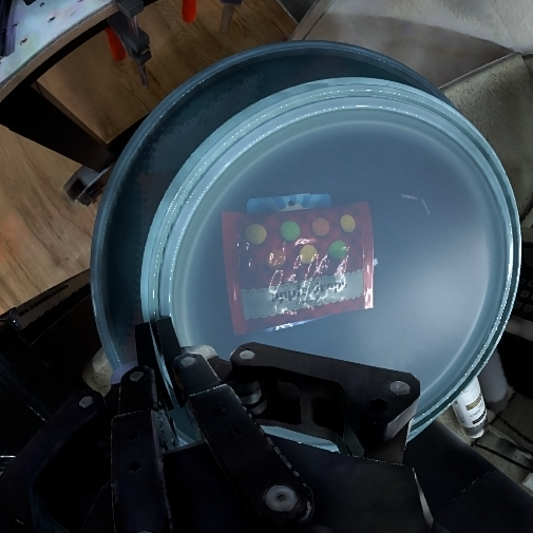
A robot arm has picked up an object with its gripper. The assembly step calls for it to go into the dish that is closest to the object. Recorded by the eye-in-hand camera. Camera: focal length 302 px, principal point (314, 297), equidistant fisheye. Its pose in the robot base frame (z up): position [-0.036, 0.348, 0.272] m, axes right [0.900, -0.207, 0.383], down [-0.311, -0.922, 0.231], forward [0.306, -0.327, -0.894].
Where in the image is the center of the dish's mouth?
(365, 283)
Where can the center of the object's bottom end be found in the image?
(363, 313)
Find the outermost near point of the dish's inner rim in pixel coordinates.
(122, 178)
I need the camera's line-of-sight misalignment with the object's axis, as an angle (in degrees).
34°
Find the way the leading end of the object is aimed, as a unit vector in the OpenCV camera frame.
[-0.23, -0.37, 0.90]
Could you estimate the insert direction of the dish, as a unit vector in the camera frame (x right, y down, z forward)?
[-0.38, -0.23, 0.89]
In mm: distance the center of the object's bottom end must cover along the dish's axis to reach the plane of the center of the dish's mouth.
17.6 mm
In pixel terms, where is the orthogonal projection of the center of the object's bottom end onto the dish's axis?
(383, 290)
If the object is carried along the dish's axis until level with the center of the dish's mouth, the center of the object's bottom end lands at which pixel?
(347, 304)
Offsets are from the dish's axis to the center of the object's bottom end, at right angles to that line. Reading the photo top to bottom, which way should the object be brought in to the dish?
Toward the top
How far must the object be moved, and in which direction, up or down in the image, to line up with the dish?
15.6 mm up
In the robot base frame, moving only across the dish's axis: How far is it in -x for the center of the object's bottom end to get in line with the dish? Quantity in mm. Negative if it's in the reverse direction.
-14.3
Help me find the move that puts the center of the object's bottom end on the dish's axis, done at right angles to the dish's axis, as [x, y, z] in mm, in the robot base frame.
[14.3, 8.5, 0.0]
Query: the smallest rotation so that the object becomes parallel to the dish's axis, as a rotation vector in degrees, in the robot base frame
[-5, 10, 0]
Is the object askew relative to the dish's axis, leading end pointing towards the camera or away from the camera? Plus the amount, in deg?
Away, 5°
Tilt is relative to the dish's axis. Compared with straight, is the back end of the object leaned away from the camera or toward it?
Toward the camera
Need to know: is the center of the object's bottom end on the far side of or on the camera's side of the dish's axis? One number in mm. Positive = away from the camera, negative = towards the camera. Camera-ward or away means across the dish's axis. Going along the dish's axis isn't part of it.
-6.0
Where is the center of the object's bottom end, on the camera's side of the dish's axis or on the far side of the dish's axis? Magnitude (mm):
Camera's side, 6.0 mm
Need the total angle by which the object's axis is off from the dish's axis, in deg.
12°
